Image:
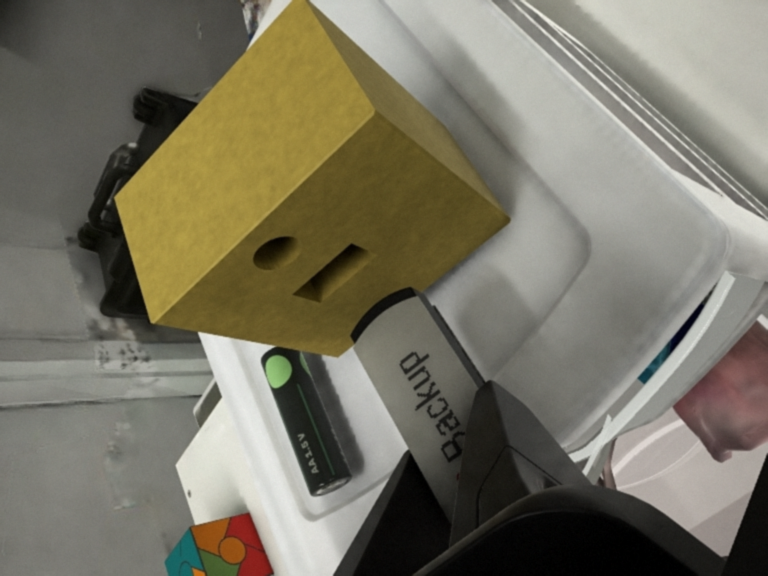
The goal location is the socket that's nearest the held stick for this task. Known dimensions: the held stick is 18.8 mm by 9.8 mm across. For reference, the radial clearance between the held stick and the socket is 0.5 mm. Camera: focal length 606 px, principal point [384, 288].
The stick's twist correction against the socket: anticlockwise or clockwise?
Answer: The twist correction is anticlockwise.

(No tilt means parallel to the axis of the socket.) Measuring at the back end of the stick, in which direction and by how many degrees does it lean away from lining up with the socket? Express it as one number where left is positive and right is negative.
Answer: -3°

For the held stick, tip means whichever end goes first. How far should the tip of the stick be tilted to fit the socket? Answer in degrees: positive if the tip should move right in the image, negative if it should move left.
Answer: +3°

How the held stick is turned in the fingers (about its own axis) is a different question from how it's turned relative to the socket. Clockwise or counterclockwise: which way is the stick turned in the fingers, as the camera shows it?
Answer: clockwise

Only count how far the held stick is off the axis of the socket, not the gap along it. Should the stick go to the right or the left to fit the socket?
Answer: It should go to the left.

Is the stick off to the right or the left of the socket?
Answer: It's off to the right.
